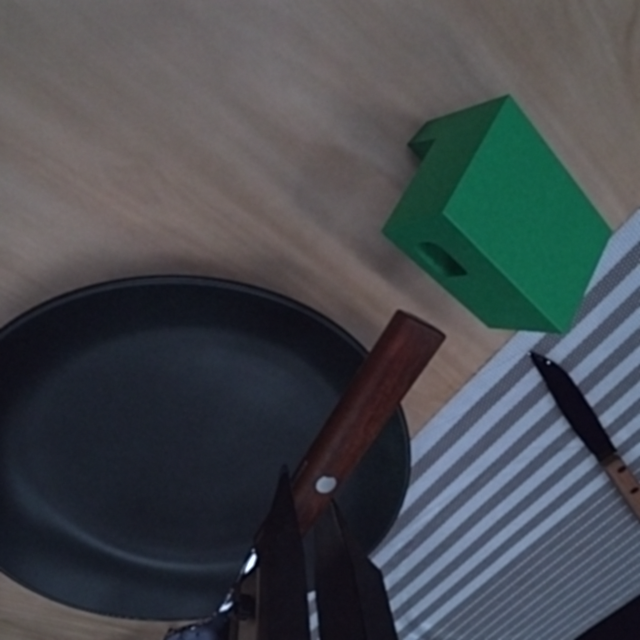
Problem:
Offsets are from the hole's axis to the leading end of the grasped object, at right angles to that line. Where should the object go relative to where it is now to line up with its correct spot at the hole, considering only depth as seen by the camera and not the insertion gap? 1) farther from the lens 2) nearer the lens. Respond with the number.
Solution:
2
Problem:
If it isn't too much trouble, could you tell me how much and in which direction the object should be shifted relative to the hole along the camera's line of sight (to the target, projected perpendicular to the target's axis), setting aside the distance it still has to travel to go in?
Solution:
2.0 mm toward the camera
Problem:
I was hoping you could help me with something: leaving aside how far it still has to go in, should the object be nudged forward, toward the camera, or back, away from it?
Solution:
forward
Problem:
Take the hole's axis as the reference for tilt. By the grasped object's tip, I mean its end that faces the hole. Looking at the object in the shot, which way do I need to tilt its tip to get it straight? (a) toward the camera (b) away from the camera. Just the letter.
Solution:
b
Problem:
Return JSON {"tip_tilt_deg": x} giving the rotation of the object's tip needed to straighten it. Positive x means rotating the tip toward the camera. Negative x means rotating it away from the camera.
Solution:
{"tip_tilt_deg": -20}
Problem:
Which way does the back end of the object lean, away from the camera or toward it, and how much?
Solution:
Away from the camera, 20 degrees.
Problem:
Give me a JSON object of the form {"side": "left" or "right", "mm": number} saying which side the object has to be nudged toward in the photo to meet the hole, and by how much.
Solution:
{"side": "left", "mm": 4.1}
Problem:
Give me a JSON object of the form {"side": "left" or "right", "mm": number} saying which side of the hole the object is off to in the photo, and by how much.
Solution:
{"side": "right", "mm": 4.1}
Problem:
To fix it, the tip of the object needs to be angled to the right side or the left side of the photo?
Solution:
It needs to be angled to the left side.
